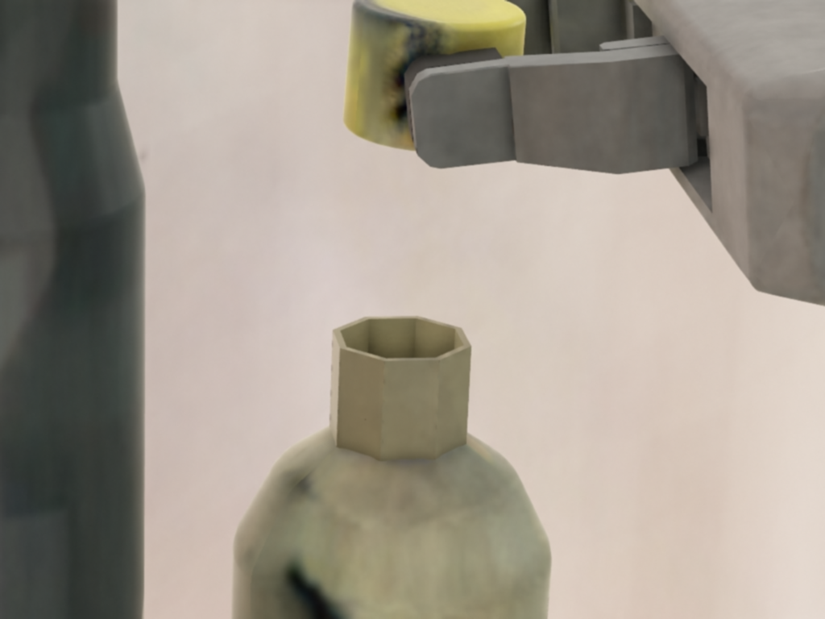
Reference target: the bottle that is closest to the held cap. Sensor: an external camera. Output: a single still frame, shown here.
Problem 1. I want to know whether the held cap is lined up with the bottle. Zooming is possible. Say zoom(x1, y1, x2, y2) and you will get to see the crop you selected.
zoom(30, 0, 530, 500)
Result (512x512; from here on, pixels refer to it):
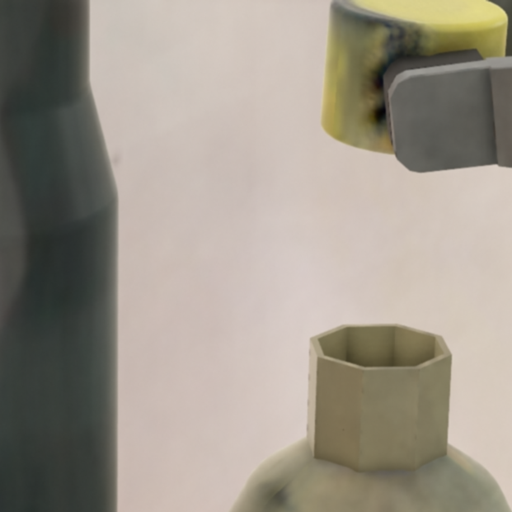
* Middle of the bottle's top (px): [380, 346]
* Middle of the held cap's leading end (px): [408, 134]
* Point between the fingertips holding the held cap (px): [369, 84]
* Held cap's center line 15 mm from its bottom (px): [414, 57]
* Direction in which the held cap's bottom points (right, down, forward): [-0.07, 0.94, 0.33]
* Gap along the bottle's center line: 42.6 mm
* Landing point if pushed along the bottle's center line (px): [399, 346]
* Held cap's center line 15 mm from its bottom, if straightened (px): [412, 56]

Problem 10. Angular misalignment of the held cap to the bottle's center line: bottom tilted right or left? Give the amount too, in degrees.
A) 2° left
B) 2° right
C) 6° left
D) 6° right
A

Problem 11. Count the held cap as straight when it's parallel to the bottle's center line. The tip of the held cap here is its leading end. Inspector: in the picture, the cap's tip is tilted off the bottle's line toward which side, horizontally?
Left

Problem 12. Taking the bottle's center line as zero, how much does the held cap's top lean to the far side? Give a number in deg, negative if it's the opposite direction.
0

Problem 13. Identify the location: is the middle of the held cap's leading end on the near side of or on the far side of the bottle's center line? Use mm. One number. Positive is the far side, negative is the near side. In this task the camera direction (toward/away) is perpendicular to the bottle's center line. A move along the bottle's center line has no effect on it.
0.3

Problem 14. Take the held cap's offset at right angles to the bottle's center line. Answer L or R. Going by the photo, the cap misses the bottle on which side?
R

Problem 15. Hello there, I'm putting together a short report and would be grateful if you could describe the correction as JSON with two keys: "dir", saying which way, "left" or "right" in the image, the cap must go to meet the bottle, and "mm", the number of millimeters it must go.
{"dir": "left", "mm": 3.8}
